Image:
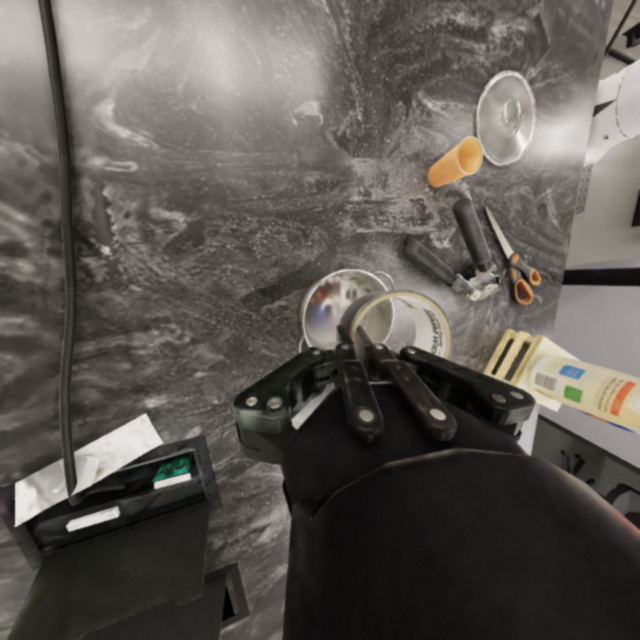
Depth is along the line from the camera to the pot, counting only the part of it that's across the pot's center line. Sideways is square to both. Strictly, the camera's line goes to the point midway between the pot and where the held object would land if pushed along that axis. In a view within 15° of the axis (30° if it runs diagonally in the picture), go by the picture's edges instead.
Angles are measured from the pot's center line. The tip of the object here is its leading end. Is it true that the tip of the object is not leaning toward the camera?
Yes
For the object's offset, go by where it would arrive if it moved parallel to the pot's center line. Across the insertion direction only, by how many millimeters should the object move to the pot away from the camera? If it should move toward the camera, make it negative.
-14.0 mm
